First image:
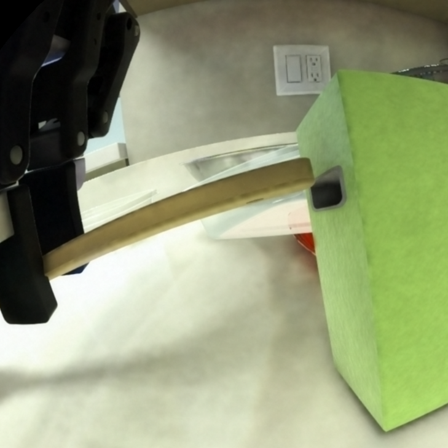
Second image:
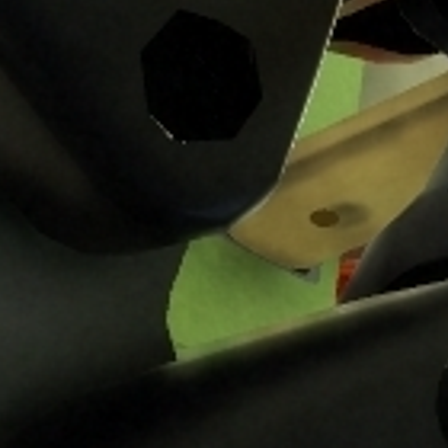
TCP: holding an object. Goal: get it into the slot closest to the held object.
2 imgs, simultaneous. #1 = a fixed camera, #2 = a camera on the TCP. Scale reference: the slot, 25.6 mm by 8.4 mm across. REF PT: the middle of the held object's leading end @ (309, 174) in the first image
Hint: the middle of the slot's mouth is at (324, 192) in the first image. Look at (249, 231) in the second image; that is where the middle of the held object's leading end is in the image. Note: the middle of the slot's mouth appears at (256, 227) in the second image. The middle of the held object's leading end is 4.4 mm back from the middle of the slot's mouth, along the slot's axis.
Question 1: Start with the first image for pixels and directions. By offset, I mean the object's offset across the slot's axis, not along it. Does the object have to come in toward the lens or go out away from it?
out
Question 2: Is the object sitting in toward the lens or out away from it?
in
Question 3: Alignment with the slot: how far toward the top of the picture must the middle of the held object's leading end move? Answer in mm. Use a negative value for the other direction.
-5
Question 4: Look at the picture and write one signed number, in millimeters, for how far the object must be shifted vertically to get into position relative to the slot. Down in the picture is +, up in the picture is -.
+5 mm
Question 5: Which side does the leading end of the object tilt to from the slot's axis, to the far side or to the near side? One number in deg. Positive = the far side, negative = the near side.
-6
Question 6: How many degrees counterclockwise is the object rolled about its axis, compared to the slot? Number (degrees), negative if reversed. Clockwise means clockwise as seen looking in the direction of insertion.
0
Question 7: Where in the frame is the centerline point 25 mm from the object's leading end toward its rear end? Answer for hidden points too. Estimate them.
(212, 199)
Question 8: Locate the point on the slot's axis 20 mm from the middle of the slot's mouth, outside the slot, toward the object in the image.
(250, 204)
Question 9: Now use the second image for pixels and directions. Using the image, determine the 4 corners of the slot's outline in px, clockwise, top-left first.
(201, 173), (314, 237), (308, 278), (191, 216)
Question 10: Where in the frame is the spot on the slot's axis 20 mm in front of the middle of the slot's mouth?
(338, 186)
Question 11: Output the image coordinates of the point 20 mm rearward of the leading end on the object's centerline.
(345, 188)
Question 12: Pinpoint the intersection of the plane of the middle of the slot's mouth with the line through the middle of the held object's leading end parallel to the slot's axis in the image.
(231, 240)
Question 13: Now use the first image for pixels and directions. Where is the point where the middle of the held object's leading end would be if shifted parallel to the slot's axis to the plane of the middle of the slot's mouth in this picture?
(326, 172)
